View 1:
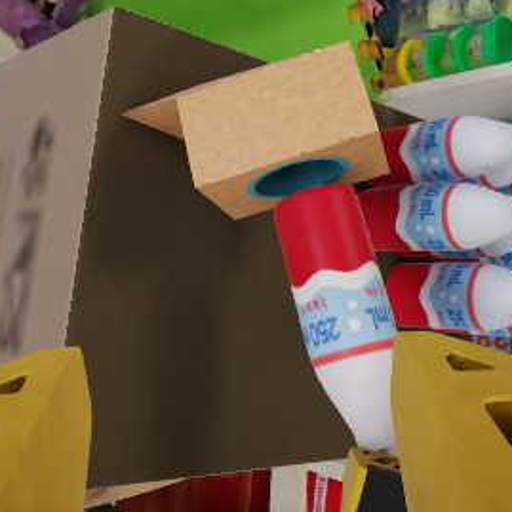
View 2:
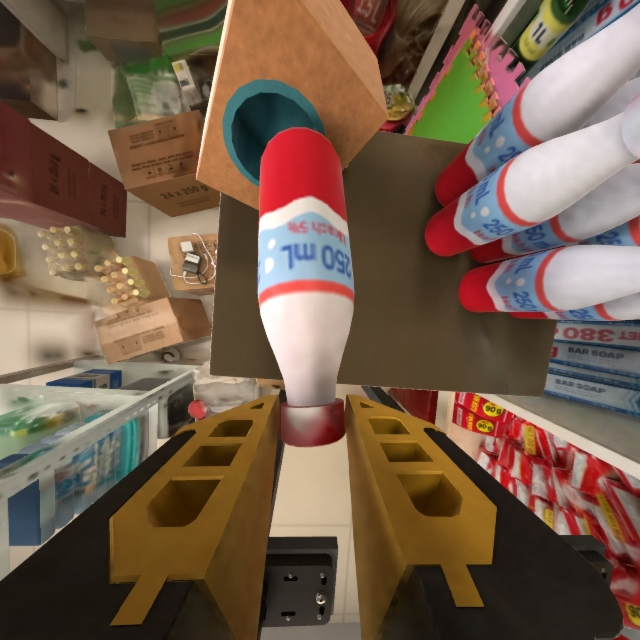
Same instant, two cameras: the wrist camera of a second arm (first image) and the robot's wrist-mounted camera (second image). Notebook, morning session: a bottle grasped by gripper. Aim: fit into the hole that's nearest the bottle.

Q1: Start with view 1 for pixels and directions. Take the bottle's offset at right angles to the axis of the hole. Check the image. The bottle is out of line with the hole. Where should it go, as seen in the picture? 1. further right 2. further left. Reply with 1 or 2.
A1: 2
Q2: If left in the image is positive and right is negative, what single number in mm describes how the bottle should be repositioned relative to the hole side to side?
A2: +5 mm
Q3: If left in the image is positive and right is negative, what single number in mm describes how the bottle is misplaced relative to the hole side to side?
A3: -5 mm
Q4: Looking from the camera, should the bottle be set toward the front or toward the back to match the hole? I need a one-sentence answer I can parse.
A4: It should be set toward the front.
